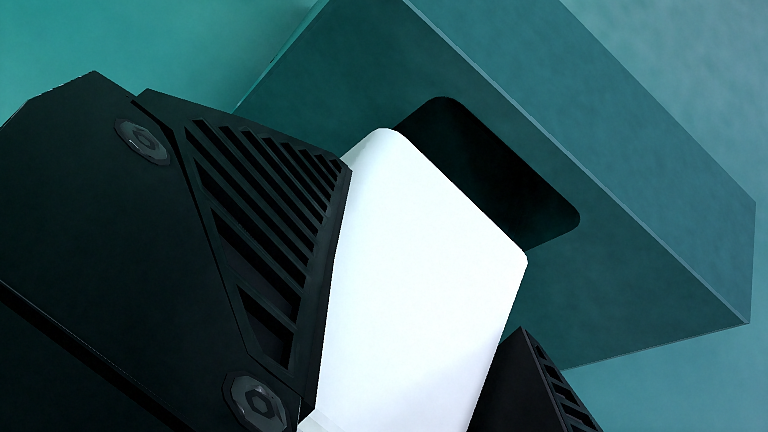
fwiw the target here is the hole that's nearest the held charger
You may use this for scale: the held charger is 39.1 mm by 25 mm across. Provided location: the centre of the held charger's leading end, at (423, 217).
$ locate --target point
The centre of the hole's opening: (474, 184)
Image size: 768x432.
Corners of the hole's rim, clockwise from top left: (365, 150), (444, 87), (590, 222), (498, 263)
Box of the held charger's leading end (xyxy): [315, 115, 539, 300]
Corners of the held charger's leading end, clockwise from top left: (315, 176), (389, 115), (539, 260), (451, 300)
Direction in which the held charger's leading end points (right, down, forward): [0.39, -0.65, 0.66]
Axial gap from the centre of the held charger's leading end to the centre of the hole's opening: 16.3 mm
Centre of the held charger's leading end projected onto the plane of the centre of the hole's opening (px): (449, 161)
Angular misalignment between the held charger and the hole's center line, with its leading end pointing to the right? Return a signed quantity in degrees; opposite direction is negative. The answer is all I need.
+3
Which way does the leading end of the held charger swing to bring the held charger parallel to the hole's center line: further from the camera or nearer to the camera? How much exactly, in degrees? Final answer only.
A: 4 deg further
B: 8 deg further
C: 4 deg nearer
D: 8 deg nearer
C
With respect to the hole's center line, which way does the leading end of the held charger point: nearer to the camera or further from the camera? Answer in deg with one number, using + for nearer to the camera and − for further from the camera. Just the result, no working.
-4
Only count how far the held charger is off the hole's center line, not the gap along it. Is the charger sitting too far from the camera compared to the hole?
No
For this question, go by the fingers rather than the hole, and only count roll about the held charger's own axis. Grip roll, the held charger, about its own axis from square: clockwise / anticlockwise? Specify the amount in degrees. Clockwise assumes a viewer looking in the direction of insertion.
0 deg
